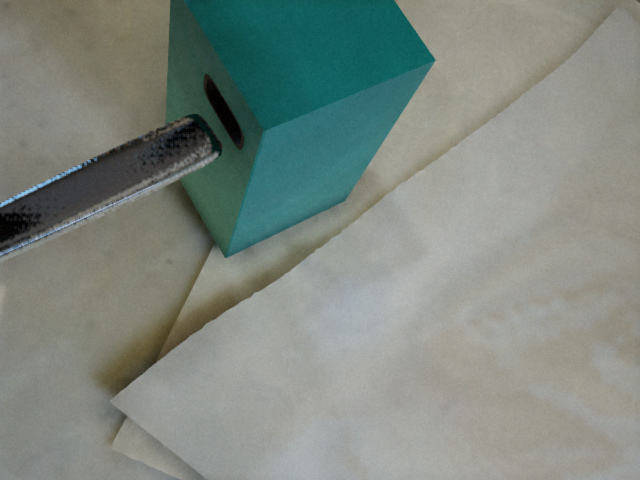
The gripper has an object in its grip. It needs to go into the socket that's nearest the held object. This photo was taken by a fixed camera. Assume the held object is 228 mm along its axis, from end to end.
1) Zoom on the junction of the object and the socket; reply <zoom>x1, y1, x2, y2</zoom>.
<zoom>0, 0, 290, 290</zoom>
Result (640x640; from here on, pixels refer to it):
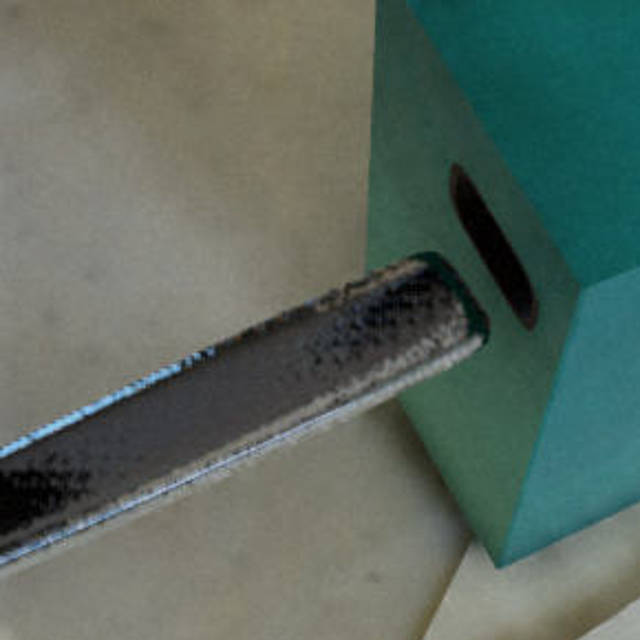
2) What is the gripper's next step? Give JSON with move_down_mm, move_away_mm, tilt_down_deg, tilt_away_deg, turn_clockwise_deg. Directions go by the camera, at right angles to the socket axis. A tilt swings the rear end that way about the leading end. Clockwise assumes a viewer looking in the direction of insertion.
{"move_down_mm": -4.0, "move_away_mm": -0.1, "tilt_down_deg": -3, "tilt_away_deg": 3, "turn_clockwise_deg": 0}
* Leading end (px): (469, 292)
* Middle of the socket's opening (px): (492, 247)
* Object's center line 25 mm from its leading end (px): (285, 379)
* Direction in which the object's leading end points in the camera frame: [0.79, -0.47, 0.41]
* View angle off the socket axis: 71°
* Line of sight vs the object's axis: 70°
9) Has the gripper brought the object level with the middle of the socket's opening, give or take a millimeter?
No
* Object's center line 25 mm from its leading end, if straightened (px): (278, 369)
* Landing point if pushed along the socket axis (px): (505, 278)
